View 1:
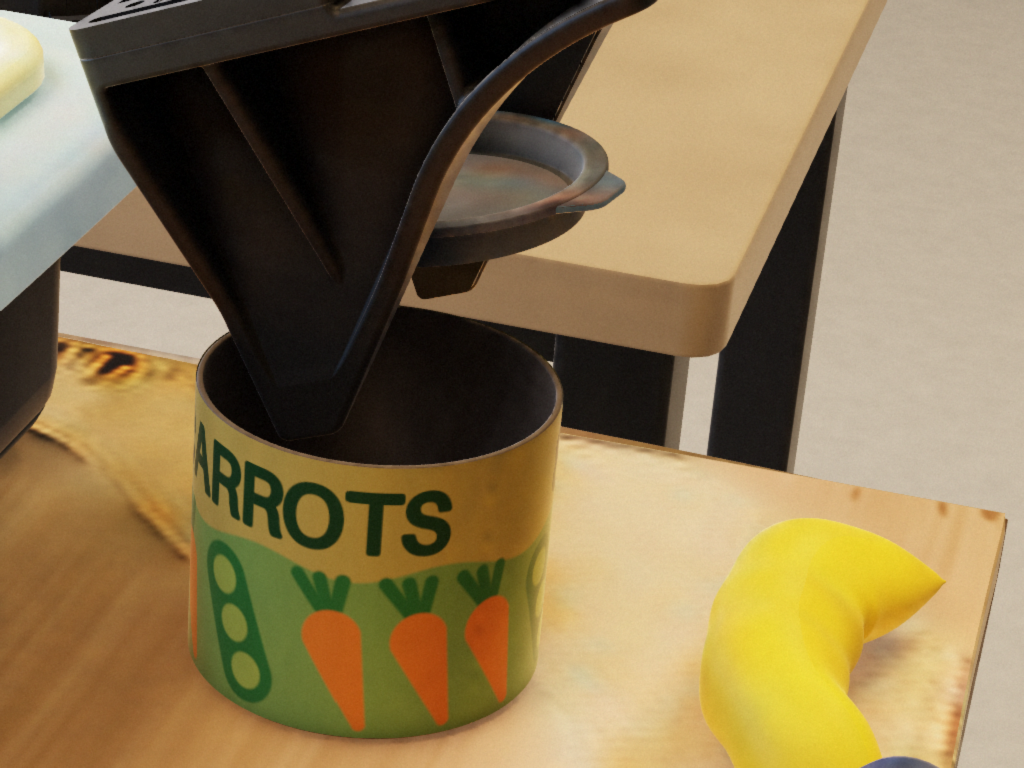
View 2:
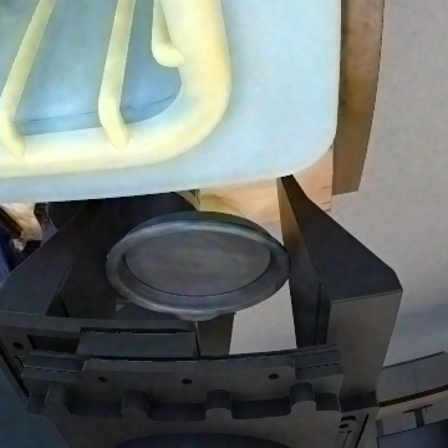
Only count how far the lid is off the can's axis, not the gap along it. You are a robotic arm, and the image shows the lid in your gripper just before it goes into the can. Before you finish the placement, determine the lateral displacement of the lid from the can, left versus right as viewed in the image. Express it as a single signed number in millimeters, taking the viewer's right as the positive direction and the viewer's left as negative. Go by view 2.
+29.8 mm
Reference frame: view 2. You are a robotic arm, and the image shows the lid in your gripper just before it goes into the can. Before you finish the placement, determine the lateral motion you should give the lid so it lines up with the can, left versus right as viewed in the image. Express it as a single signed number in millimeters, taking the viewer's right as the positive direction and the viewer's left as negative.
-29.8 mm
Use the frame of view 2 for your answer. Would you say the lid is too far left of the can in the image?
No
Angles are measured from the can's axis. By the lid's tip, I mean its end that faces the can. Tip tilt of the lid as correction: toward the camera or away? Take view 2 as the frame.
As correction, the tip should be tilted 7° toward the camera.
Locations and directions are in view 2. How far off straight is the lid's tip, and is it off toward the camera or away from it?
7°, away from the camera
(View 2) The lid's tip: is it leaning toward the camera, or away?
away
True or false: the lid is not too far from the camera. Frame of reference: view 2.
True
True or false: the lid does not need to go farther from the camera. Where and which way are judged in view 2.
False
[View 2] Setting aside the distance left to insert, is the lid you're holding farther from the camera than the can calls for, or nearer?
Nearer
